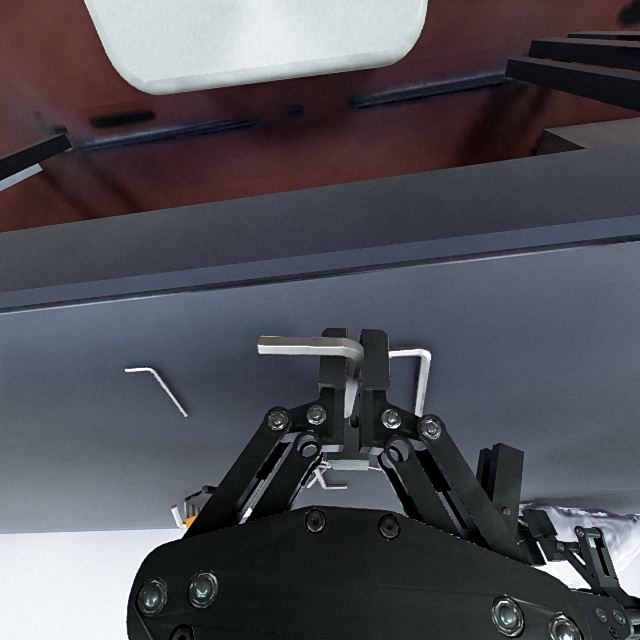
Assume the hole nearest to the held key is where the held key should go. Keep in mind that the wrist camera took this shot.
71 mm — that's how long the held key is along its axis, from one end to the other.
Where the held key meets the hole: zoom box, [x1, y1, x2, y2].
[300, 360, 400, 460]
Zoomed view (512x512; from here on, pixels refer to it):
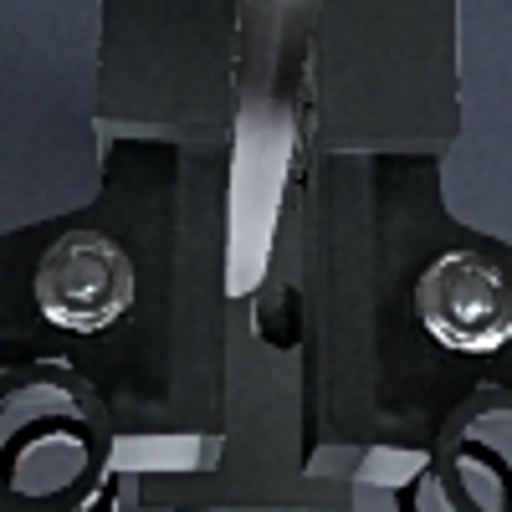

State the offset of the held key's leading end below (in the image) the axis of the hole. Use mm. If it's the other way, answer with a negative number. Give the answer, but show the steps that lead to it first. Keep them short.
Leading end at (234, 267), hole at (283, 315)
Gap along the axis ≈ 29.3 mm
Pushed straight in, it lands at (247, 343)
Its miss has a component of 26.3 px down in the image
Scale that way ≈ 9.81 px/mm
Offset = 26.3 / 9.81 = 2.7 mm
Answer: 2.7

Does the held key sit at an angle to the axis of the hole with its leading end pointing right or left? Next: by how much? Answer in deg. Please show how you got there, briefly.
Leading end at (234, 267)
50 mm back along its center line: (267, 63)
If it were straight, that would be at (198, 56)
The difference has a component of 69.1 px right
At about 15.87 px/mm, that's 69.1 / 15.87 = 4.4 mm
Its back end leans asin(4.4 / 50) = 5° that way, so its leading end points left
Answer: Left, 5°

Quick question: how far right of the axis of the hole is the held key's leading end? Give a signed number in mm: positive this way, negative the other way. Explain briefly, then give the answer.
Leading end at (234, 267), hole at (283, 315)
Gap along the axis ≈ 29.3 mm
Pushed straight in, it lands at (247, 343)
Its miss has a component of 37.1 px left
Scale that way ≈ 9.6 px/mm
Offset = 37.1 / 9.6 = 3.9 mm
Answer: -3.9

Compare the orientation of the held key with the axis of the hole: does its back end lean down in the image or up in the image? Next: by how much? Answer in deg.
Down, 1°

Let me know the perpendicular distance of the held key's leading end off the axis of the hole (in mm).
4.7 mm

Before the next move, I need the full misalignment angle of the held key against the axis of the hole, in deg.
5°
